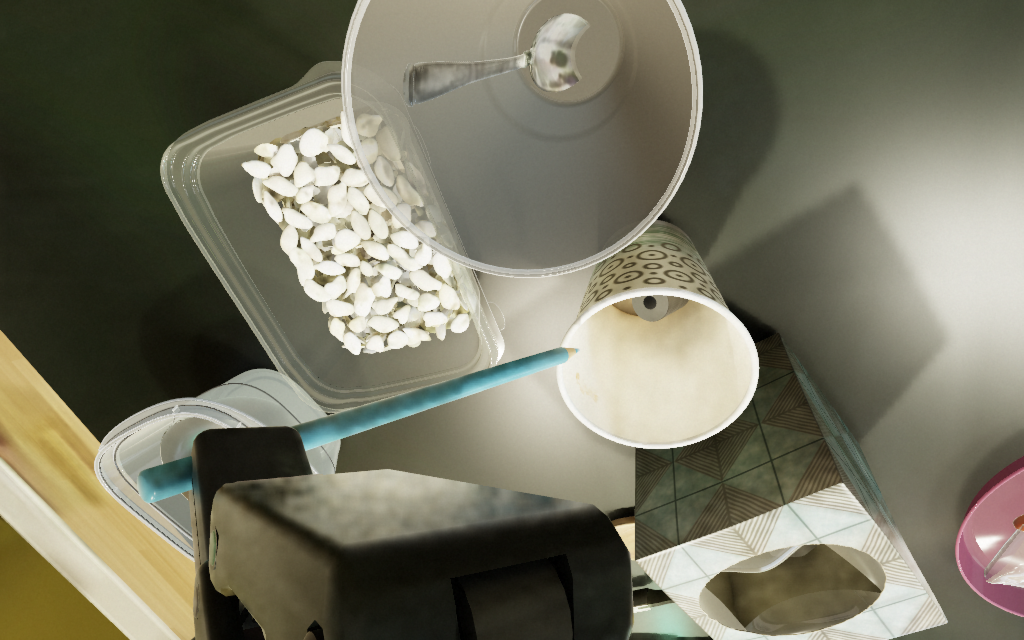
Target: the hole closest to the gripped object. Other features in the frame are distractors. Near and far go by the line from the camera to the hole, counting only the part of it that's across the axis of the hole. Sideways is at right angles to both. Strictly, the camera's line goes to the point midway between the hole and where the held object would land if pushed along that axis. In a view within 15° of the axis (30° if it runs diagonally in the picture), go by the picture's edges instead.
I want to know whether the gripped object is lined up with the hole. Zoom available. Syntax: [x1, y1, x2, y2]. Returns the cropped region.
[480, 250, 670, 440]
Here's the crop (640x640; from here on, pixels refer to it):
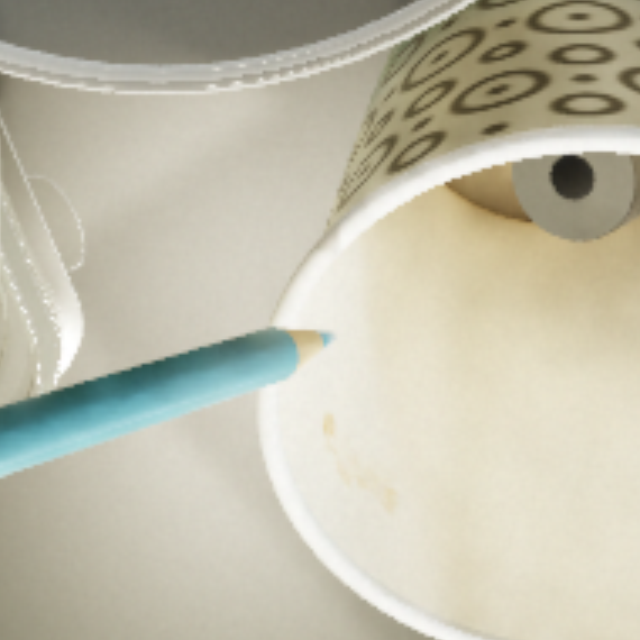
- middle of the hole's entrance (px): (572, 177)
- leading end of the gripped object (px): (333, 336)
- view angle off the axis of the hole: 27°
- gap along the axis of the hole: 78.4 mm
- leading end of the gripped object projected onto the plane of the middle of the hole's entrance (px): (583, 206)
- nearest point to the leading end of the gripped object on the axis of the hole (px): (319, 300)
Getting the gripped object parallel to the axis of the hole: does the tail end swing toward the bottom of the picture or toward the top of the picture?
down
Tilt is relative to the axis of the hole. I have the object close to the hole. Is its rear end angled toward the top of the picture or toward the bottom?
Top
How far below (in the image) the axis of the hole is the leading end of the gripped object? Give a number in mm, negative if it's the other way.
4.9
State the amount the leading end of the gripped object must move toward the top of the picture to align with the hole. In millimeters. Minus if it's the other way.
4.9
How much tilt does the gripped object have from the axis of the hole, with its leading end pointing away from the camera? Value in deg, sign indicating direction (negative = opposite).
4
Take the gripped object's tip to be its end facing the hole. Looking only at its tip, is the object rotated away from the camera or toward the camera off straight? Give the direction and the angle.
Away from the camera, 4°
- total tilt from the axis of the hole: 6°
